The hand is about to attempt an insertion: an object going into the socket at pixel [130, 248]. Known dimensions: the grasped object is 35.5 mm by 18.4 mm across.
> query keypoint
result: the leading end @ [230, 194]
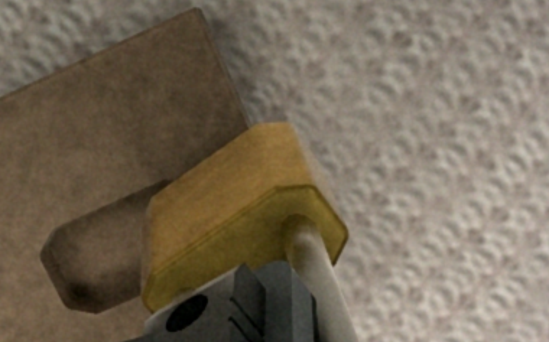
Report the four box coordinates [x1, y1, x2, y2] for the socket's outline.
[40, 181, 219, 312]

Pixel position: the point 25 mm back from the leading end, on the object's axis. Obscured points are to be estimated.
[241, 252]

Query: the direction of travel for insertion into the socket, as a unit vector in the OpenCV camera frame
[-0.01, -0.27, 0.96]

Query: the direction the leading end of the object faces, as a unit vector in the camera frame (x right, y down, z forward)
[-0.10, -0.49, 0.87]

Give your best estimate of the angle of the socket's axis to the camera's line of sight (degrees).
15.3 degrees

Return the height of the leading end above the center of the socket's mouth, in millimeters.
19.8 mm

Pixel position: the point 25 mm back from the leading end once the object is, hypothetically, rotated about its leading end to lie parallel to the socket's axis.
[227, 220]

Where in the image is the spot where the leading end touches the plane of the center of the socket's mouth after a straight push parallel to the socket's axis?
[232, 178]

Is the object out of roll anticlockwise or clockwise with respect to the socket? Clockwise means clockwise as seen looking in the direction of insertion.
anticlockwise

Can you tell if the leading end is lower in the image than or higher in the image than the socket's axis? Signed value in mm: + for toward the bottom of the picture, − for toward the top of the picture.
-15.5

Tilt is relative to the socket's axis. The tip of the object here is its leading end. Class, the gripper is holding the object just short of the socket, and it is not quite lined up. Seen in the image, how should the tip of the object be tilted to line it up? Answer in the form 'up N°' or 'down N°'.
down 13.4°

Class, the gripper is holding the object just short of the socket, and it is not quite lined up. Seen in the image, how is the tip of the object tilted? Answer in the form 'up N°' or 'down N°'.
up 13.4°

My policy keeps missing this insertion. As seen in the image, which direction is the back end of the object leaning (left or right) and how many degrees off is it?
Right, 5.5 degrees

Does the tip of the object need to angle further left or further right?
Further right

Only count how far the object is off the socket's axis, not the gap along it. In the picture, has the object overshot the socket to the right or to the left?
It has overshot to the right.

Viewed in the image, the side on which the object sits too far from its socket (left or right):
Right
